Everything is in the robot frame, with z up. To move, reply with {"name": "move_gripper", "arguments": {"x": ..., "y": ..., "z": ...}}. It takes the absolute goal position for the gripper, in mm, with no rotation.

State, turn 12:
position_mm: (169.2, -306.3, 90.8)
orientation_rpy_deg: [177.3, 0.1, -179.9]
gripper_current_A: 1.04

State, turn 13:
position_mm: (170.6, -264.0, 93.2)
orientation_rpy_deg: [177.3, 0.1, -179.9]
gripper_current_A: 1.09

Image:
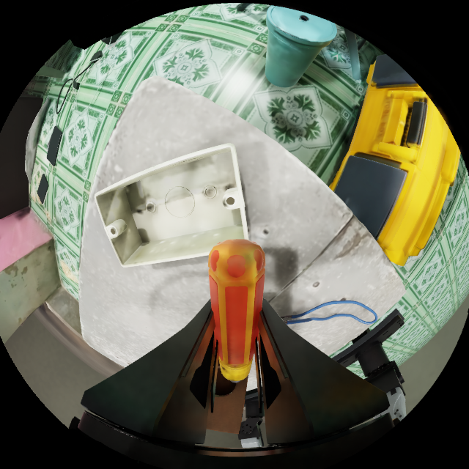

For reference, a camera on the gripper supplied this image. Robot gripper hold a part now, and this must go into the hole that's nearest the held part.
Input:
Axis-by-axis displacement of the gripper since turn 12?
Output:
(1.4, 42.3, 2.4)
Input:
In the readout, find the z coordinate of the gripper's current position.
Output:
93.2
